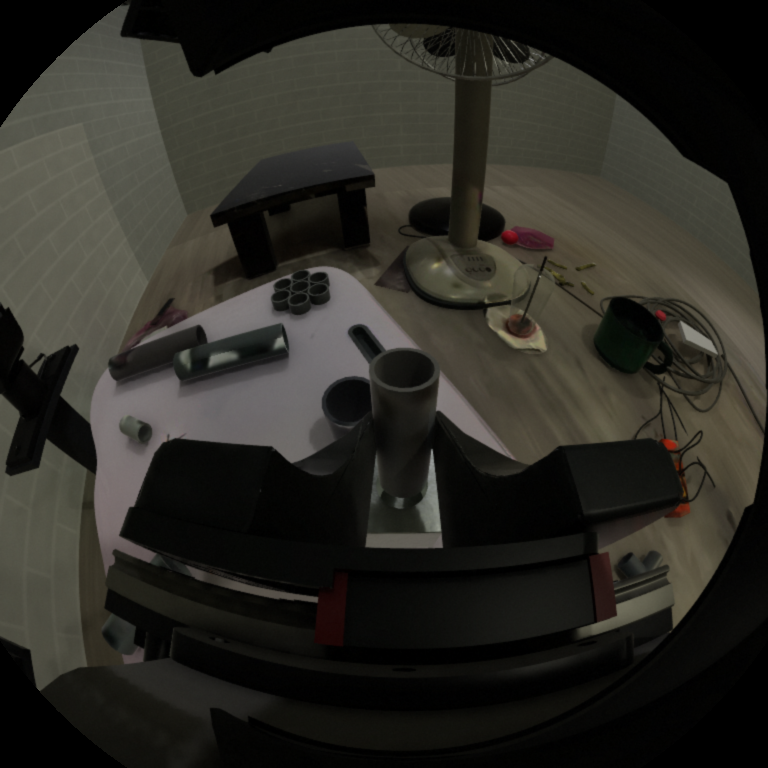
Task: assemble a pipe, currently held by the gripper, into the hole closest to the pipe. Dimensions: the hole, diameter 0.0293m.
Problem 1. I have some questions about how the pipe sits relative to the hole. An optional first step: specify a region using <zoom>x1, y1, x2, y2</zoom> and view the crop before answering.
<zoom>320, 350, 530, 560</zoom>
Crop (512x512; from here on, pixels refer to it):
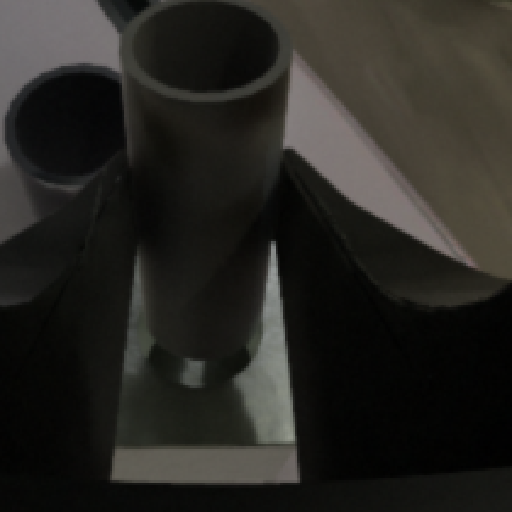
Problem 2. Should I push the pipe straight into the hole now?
No. Tilt the pipe's back end 11° closer to the camera, pivoting on its leading end. Shift the pipe 1.6 mm closer to the camera. Then guide it straight in.
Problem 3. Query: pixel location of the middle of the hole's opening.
(200, 326)
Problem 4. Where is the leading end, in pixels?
(202, 309)
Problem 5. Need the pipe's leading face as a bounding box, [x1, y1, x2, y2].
[143, 261, 262, 360]
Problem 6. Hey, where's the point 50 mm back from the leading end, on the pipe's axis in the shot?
(205, 158)
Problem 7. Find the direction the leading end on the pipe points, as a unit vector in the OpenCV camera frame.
[0.04, 0.75, 0.66]
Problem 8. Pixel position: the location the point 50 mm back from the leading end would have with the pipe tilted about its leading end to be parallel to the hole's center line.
(205, 203)
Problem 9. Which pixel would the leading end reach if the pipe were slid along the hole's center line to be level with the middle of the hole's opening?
(202, 320)
